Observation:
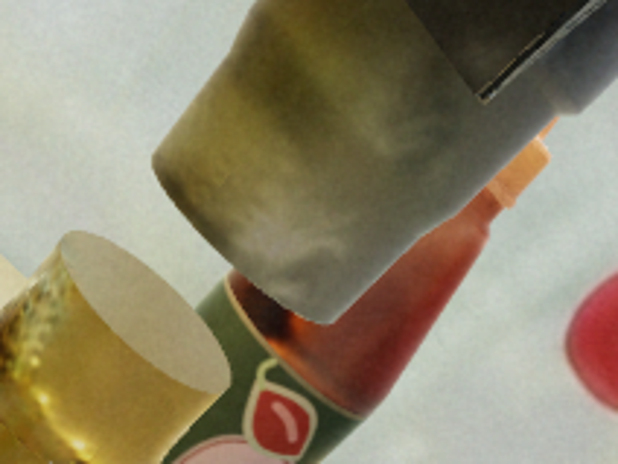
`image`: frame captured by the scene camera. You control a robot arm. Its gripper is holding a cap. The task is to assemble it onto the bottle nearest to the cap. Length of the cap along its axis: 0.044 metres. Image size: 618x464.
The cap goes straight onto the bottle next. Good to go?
Not yet. Shift the cap 2.5 mm left and 2.2 mm towards the camera. Then push it straight on.

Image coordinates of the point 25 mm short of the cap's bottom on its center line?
(412, 45)

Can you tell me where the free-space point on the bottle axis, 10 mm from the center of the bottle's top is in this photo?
(209, 244)

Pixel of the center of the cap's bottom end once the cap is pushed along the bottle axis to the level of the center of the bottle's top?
(170, 321)
